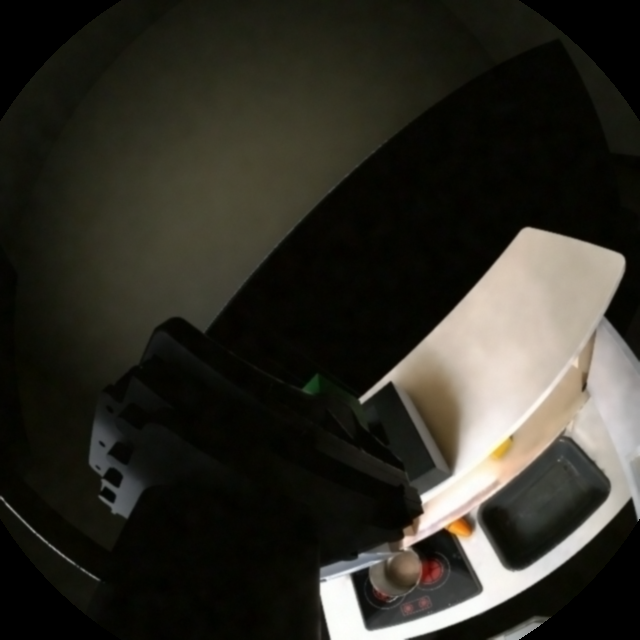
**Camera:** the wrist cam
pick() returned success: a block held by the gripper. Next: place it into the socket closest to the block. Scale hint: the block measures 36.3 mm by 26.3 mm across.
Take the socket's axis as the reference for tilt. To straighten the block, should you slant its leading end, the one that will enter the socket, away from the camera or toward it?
away
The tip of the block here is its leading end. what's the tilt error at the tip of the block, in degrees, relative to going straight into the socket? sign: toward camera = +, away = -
+9.3°
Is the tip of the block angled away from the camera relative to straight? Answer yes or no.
no
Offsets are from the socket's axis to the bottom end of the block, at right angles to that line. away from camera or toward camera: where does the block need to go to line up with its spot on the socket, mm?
away from camera, 9.0 mm
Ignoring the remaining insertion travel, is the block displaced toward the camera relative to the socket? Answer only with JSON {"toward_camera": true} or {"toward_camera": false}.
{"toward_camera": true}
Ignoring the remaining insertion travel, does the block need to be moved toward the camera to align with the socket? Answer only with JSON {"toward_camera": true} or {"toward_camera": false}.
{"toward_camera": false}
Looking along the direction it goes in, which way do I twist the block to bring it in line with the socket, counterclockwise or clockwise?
Twist it 2.7° clockwise.
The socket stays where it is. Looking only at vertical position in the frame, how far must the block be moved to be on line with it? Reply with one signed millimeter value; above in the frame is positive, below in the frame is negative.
+1.9 mm
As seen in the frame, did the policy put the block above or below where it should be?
Below
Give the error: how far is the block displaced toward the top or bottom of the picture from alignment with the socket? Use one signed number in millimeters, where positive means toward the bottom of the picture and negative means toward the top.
+1.9 mm
